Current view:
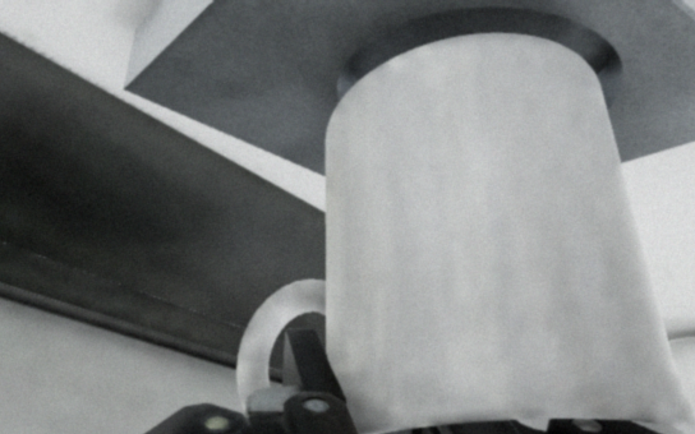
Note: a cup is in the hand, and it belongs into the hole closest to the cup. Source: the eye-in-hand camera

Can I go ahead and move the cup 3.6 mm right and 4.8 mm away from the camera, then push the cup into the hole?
No. Swing the cup's tail end 10° left and 4° away from the camera, pivoting on its leading end. Then make that move, and slide it straight in.
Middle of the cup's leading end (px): [454, 114]
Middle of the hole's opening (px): [470, 94]
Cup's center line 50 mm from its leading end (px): [477, 304]
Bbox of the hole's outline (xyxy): [337, 7, 623, 156]
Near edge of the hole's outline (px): [479, 7]
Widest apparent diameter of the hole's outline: 287 px
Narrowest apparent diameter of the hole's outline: 149 px
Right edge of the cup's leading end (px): [586, 95]
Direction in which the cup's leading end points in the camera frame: [0.01, -0.94, 0.35]
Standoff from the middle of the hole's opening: 8.2 mm
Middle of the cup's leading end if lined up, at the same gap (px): [468, 124]
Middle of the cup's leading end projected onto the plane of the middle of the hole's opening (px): [456, 84]
